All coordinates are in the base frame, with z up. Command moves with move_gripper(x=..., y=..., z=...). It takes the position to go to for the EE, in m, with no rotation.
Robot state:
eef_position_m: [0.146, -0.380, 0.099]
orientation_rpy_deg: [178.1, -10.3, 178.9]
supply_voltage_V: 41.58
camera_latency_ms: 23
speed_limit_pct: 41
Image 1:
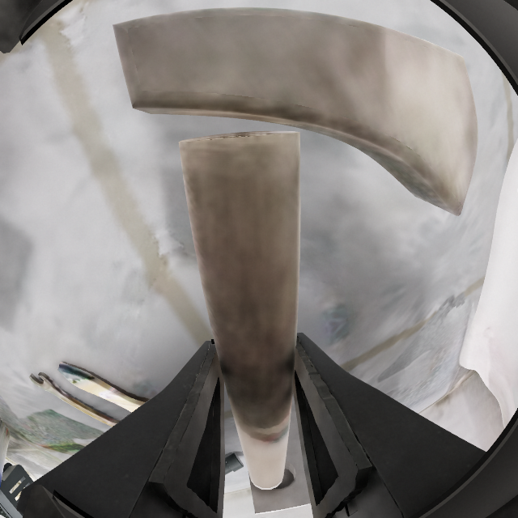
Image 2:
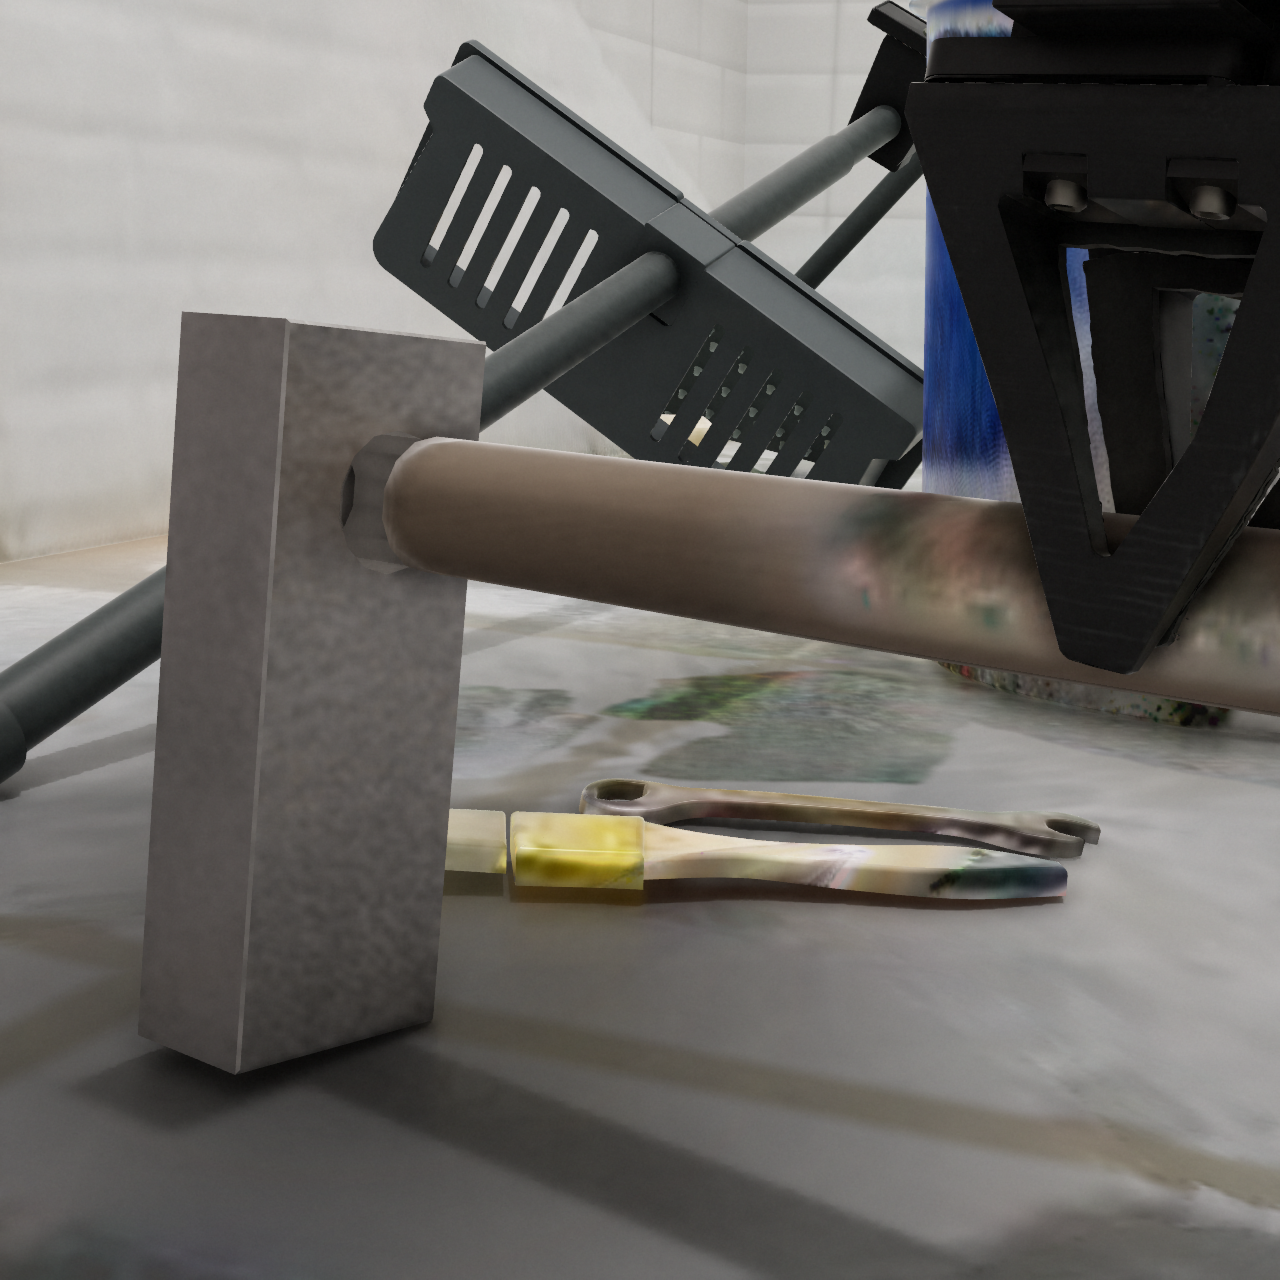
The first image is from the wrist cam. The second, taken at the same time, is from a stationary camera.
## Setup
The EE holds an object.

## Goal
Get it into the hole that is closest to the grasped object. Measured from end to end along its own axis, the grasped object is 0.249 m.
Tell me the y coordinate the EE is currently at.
-0.380
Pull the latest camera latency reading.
23 ms
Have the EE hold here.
move_gripper(x=0.146, y=-0.380, z=0.099)
